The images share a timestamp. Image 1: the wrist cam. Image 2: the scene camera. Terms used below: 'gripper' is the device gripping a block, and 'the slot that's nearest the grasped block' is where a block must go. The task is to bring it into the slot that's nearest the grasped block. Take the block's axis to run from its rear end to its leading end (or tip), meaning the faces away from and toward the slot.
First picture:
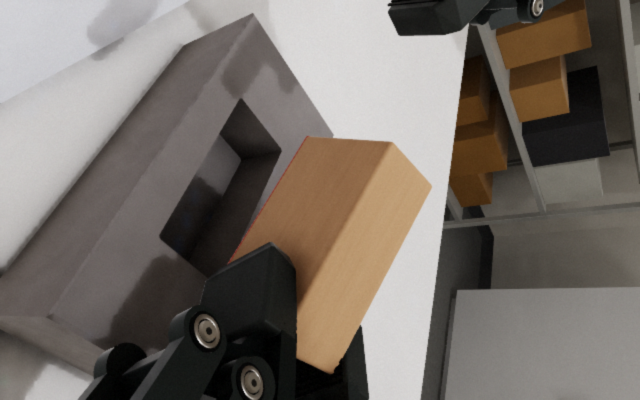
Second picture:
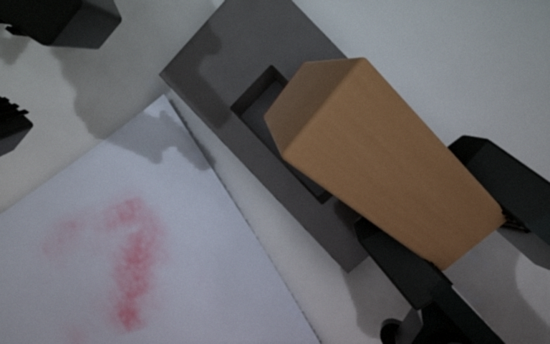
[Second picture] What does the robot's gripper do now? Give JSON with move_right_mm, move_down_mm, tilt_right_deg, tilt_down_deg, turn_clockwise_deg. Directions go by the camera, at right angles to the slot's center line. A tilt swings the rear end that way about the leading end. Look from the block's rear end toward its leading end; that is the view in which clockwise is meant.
{"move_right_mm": -12.9, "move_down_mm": -3.4, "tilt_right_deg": -13, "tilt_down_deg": -20, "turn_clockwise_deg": 8}
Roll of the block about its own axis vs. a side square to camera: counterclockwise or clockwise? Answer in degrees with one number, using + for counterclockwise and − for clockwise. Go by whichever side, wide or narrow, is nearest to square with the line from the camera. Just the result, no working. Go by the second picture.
-4
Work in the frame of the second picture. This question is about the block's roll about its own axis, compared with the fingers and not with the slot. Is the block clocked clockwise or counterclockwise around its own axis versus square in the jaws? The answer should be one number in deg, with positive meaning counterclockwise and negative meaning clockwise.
7
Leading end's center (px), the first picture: [282, 228]
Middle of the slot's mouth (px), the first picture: [230, 186]
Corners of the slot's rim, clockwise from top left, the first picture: [240, 96], [282, 150], [219, 287], [157, 237]
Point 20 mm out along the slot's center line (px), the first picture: [288, 175]
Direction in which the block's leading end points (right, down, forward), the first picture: [-0.60, -0.15, 0.79]
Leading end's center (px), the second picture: [342, 141]
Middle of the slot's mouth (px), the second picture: [297, 135]
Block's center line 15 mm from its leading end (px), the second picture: [369, 160]
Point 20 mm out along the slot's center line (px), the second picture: [297, 128]
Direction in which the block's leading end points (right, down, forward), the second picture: [-0.13, -0.41, 0.90]
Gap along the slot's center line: 18.0 mm
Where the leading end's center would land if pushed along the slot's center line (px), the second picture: [332, 144]
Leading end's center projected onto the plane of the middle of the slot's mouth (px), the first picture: [230, 234]
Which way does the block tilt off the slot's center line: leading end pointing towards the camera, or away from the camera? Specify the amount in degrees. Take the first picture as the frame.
21° away
